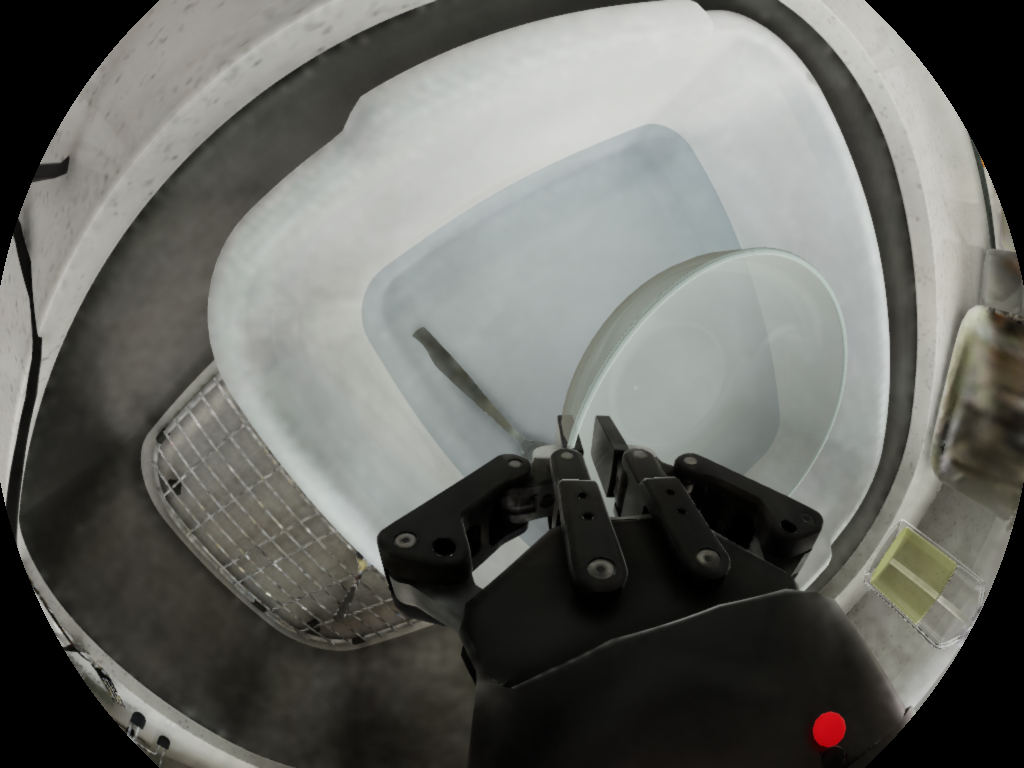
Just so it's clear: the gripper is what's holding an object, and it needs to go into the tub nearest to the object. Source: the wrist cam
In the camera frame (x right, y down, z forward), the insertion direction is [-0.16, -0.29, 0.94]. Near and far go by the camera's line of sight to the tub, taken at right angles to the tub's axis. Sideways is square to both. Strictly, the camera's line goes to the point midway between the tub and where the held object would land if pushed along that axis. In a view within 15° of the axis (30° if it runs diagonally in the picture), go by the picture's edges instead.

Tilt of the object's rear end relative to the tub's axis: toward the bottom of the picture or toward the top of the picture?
Down
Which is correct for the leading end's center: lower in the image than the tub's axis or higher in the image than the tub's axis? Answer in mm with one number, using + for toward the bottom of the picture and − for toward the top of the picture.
-12.5
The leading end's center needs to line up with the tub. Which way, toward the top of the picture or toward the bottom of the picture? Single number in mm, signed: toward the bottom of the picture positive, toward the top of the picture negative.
12.5
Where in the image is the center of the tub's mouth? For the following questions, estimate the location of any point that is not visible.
[644, 391]
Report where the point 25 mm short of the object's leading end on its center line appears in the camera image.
[696, 405]
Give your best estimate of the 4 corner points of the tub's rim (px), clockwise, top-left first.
[324, 307], [681, 104], [795, 437], [578, 603]
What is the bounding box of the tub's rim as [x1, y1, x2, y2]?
[324, 104, 795, 603]
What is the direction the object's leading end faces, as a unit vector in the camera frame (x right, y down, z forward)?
[-0.14, -0.41, 0.90]
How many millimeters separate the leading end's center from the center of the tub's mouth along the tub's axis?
25.1 mm
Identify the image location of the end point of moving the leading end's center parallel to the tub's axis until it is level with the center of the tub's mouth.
[654, 376]
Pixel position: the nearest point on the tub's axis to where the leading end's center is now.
[663, 403]
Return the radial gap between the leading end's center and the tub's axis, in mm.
12.6 mm
